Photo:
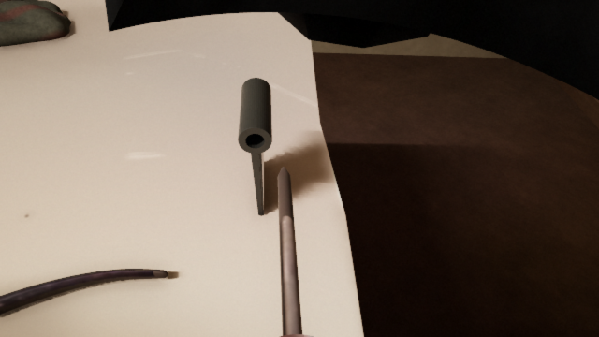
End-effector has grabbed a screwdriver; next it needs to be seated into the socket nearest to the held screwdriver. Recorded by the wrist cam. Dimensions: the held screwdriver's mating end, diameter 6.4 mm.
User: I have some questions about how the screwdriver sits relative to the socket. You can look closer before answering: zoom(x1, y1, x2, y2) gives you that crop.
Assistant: zoom(220, 110, 350, 240)
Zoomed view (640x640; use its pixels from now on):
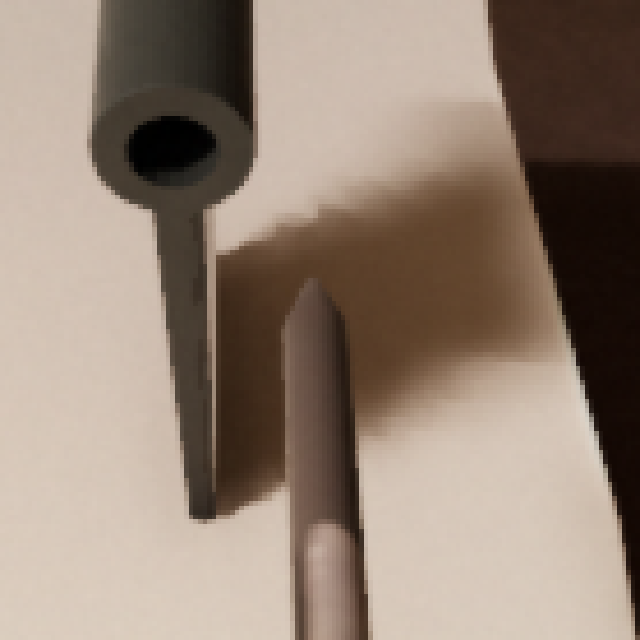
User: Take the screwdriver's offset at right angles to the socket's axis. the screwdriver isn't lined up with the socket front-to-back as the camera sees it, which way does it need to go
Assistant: forward, toward the camera
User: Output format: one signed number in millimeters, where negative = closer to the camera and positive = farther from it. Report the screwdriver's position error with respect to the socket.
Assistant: 1
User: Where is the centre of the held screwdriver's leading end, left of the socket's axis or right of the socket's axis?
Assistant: Right
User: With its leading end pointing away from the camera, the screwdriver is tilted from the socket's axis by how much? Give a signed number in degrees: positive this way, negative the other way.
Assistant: 8
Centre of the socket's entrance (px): (173, 152)
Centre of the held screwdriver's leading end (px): (313, 284)
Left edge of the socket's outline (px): (125, 152)
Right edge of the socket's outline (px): (220, 151)
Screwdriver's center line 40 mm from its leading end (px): (327, 555)
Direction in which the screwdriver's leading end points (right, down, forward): [-0.06, -0.59, 0.81]
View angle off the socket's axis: 40°
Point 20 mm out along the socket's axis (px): (170, 280)
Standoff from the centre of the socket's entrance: 20 mm
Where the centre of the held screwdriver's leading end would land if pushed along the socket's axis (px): (306, 159)
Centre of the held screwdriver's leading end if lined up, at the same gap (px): (170, 277)
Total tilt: 8°
